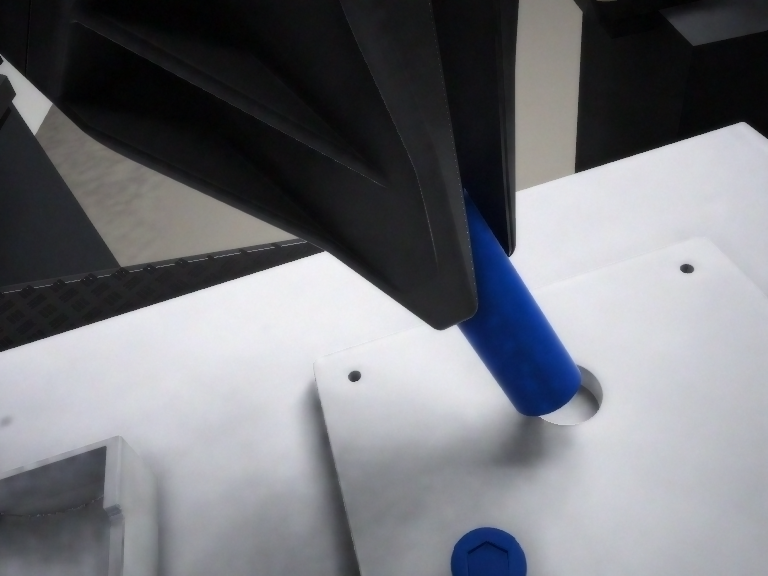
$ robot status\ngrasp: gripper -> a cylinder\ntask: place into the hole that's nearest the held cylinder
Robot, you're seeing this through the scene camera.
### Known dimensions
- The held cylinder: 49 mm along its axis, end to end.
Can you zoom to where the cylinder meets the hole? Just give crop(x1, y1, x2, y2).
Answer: crop(430, 290, 690, 550)
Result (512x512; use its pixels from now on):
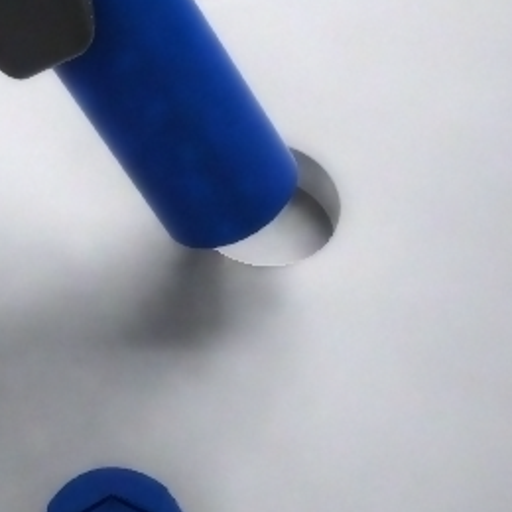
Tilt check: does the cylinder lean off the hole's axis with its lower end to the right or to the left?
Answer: right
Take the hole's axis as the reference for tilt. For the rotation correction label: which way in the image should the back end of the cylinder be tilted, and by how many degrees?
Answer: Right, 28°
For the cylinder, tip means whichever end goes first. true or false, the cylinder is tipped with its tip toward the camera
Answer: true
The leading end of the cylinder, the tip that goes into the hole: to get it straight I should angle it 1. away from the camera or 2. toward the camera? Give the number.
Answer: 1
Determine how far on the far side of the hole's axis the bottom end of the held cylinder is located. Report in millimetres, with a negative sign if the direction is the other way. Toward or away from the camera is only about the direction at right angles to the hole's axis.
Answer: -6
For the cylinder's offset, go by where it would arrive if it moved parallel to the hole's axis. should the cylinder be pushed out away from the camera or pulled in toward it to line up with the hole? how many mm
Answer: pushed out away from the camera, 6 mm
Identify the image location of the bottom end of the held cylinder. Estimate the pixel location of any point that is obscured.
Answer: [231, 196]
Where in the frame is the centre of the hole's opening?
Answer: [262, 201]
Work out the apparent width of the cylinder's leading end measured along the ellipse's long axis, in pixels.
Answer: 147 px
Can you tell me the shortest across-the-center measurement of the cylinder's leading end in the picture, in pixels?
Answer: 90 px
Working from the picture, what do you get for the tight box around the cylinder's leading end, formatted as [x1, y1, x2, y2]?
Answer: [165, 144, 299, 252]
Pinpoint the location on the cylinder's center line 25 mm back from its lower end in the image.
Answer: [117, 26]
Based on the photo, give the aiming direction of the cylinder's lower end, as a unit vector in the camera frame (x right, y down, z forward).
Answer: [0.55, 0.75, 0.36]
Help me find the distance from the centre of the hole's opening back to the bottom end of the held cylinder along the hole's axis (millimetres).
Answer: 9 mm
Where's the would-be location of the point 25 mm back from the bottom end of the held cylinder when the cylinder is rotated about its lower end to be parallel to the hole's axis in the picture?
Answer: [233, 46]
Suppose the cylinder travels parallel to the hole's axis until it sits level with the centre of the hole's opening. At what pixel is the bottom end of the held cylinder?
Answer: [230, 242]
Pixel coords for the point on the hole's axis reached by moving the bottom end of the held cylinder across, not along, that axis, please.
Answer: [265, 154]
